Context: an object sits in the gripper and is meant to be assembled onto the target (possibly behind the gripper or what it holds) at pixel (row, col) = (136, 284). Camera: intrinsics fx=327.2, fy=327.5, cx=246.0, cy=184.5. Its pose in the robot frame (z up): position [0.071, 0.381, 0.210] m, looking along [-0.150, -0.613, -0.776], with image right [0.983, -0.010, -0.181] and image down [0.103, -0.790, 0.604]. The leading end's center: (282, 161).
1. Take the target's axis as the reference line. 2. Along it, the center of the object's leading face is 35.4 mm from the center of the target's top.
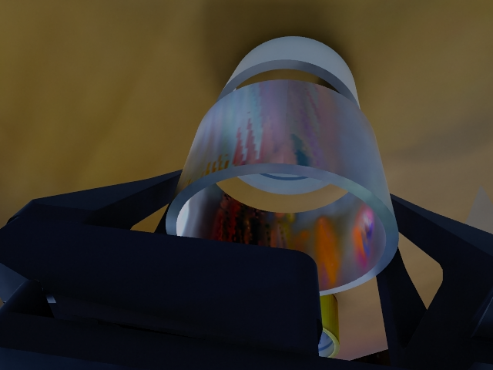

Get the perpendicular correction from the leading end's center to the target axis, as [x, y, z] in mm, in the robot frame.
[-2.1, -6.2, 0.0]
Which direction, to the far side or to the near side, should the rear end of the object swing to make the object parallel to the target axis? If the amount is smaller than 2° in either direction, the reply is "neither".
near side
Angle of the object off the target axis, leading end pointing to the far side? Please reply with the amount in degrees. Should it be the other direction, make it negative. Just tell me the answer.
-8
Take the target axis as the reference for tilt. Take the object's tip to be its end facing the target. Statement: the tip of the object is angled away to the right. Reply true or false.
false
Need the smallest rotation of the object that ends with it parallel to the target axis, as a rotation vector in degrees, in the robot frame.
[-9, -3, 0]
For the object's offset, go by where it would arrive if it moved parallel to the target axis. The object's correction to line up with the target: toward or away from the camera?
Away
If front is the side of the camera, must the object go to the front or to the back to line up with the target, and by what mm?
To the back, 6 mm.
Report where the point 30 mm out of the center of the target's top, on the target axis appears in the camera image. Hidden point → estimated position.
(278, 165)
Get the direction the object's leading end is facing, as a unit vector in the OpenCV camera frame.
[0.12, -0.72, 0.68]
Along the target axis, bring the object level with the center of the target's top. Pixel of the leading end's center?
(288, 126)
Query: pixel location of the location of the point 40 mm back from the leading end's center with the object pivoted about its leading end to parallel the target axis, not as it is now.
(272, 220)
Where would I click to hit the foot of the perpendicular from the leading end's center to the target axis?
(277, 172)
